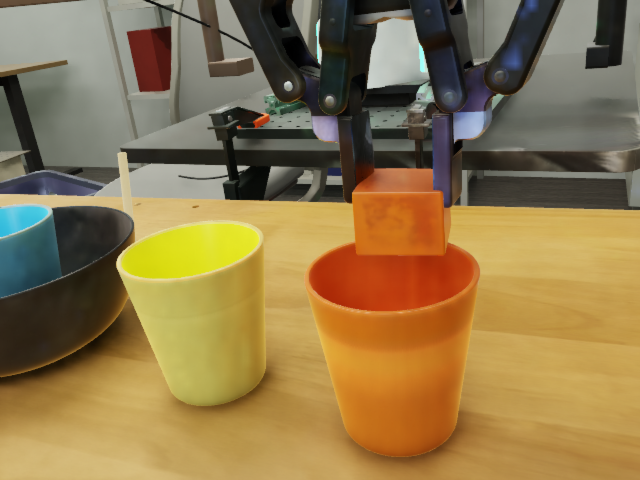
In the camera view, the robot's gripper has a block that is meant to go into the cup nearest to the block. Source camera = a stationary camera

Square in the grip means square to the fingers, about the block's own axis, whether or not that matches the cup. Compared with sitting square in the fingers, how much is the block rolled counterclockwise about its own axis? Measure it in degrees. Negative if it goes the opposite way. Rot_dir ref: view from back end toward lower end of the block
10
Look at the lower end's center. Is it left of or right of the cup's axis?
right
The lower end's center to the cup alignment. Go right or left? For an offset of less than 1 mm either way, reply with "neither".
left
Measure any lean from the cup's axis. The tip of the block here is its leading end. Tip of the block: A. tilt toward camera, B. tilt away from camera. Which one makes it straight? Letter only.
B
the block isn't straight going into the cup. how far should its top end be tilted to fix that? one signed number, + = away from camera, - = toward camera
-2°
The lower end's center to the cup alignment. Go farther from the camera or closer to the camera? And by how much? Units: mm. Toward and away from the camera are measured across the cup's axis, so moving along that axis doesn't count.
3.6 mm closer
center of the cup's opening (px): [390, 269]
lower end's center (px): [405, 240]
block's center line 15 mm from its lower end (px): [404, 207]
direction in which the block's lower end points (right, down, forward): [0.10, 0.93, 0.36]
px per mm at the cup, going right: 2.3
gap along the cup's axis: 12.4 mm
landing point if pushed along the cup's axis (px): [407, 265]
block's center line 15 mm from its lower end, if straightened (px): [403, 208]
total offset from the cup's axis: 8.4 mm
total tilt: 2°
